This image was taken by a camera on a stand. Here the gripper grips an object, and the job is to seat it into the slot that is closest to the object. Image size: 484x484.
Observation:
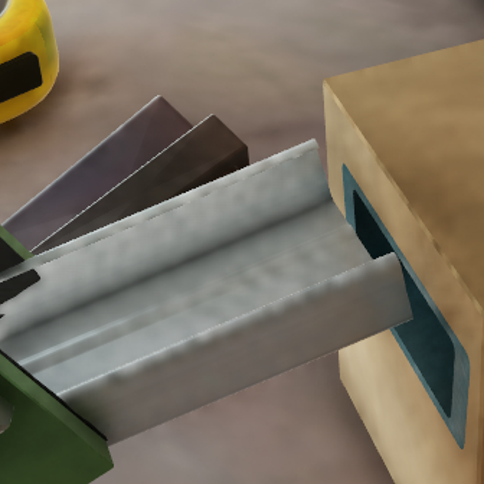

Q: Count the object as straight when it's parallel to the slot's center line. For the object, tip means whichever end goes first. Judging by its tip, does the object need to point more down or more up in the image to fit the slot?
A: down
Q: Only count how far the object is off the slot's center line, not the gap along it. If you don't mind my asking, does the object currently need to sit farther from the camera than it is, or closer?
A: farther
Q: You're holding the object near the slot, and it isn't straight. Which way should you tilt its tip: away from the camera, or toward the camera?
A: away
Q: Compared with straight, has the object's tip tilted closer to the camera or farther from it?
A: Closer to the camera.
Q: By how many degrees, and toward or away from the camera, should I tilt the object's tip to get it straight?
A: 6 degrees, away from the camera.
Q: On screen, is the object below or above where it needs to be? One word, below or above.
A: above
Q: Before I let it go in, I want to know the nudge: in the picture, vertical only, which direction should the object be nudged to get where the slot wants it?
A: Down
